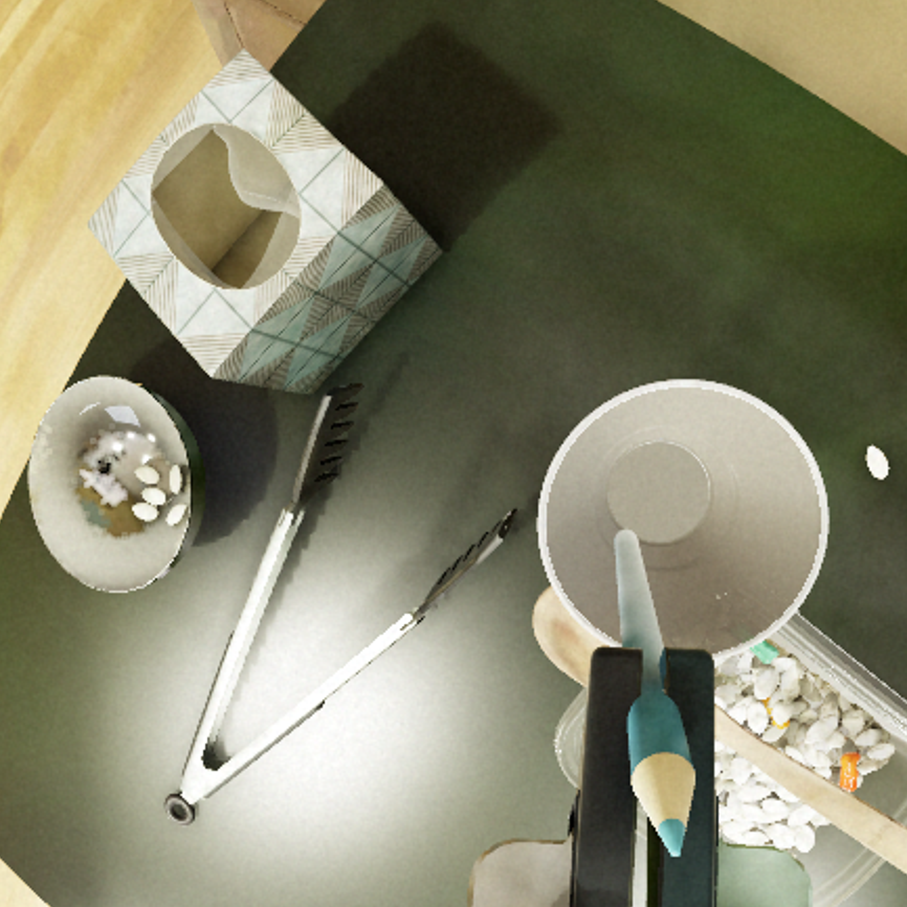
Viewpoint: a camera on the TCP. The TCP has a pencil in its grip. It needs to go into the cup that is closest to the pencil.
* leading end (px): (625, 539)
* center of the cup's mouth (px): (685, 525)
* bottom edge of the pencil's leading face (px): (625, 550)
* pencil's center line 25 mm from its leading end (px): (628, 555)
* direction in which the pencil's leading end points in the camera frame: [-0.01, 0.09, 1.00]

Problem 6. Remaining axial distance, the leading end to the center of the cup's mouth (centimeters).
Can't tell exactly from nearly end-on: roughly 2.20 to 5.00 cm. A look from the side would help.
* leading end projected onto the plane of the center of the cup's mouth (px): (625, 530)

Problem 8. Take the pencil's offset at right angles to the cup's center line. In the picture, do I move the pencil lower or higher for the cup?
Move it higher in the picture.

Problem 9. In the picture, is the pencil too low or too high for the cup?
It's too low in the picture.

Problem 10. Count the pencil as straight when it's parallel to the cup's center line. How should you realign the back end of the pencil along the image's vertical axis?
Tilt it up

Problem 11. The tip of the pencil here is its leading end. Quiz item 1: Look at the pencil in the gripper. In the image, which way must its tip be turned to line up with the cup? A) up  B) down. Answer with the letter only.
B

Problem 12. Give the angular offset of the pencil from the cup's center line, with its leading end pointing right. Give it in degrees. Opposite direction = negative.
-1
